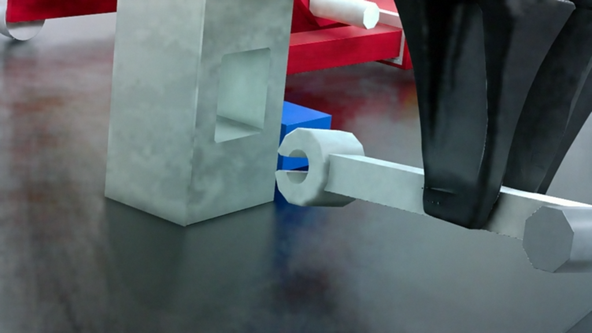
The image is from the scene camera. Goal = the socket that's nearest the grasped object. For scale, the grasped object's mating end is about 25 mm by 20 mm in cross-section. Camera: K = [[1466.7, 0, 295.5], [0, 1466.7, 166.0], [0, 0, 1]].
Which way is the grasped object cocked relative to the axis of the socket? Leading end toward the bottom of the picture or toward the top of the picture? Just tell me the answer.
Down

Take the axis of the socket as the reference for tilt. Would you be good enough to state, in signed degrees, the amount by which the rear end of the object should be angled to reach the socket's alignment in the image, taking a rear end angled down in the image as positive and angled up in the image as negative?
+3°

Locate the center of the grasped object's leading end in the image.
(297, 162)

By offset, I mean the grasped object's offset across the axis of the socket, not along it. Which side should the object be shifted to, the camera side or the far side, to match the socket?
The camera side, 10.8 mm.

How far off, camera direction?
10.8 mm too far from the camera.

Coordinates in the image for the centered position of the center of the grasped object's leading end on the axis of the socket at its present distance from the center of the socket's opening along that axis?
(294, 109)

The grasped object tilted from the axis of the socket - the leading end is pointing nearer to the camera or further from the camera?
Further

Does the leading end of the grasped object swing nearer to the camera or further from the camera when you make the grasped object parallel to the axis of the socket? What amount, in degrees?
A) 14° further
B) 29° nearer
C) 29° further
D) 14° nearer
D

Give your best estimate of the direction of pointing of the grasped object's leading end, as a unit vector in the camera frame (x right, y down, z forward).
[-0.63, -0.15, 0.76]

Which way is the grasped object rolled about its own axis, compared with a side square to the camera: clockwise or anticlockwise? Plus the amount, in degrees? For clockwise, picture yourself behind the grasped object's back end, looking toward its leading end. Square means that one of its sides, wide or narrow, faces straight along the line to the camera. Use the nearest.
8° anticlockwise

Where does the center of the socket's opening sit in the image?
(242, 94)

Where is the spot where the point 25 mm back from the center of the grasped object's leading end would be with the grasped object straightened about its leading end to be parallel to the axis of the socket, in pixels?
(356, 181)

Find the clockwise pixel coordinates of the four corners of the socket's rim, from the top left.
(221, 54), (271, 46), (262, 132), (214, 143)

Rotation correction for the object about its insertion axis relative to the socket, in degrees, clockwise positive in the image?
-9

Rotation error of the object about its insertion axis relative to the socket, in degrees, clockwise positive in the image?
+9

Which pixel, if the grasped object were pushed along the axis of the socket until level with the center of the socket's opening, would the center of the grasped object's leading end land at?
(247, 146)
